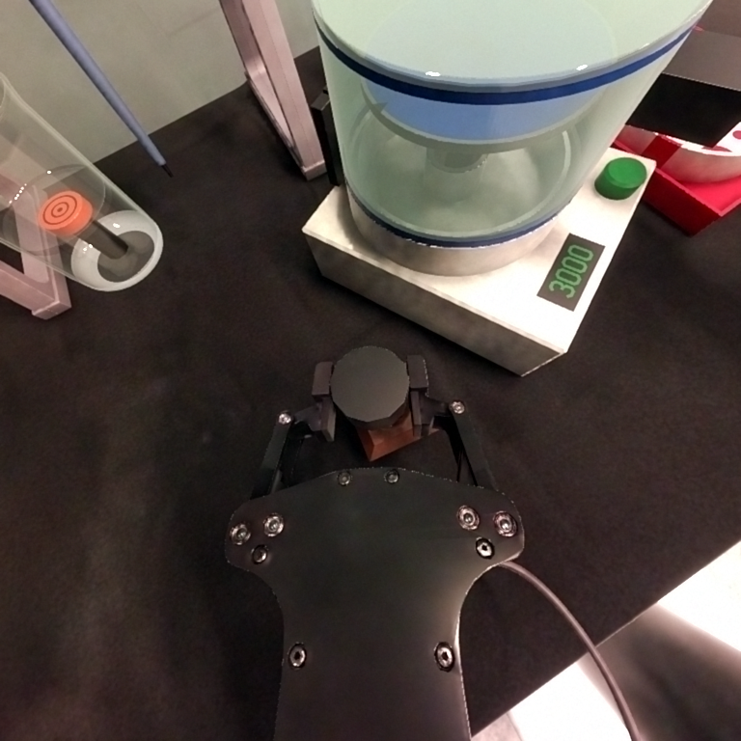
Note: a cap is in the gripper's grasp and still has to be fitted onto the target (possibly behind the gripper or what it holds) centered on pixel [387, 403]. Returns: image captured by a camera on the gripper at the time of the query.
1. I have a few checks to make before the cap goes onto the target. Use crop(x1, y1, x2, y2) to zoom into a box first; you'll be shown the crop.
crop(300, 320, 430, 450)
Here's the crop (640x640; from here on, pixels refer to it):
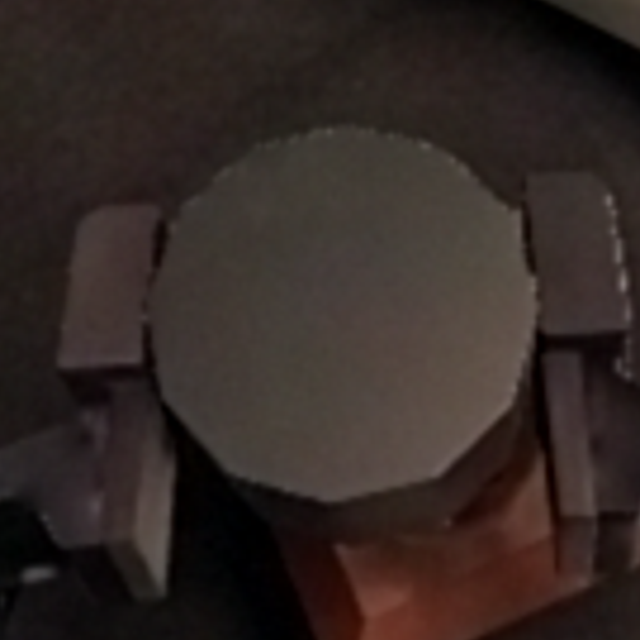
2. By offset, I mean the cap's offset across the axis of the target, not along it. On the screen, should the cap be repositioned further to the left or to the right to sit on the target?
It should be repositioned further to the right.
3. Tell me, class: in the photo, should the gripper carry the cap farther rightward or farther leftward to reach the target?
It should carry it farther rightward.
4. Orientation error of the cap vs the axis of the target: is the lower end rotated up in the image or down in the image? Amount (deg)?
Down, 6 degrees
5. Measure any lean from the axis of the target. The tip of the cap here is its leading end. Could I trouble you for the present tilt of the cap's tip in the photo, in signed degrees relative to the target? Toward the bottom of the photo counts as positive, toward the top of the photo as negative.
+6°
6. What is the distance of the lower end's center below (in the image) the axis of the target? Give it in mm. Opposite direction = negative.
-3
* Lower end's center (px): [359, 375]
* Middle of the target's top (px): [427, 413]
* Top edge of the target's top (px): [426, 299]
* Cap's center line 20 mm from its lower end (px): [340, 311]
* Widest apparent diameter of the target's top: 232 px
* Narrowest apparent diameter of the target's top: 228 px
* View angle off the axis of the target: 9 degrees
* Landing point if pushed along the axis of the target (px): [365, 387]
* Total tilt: 6 degrees
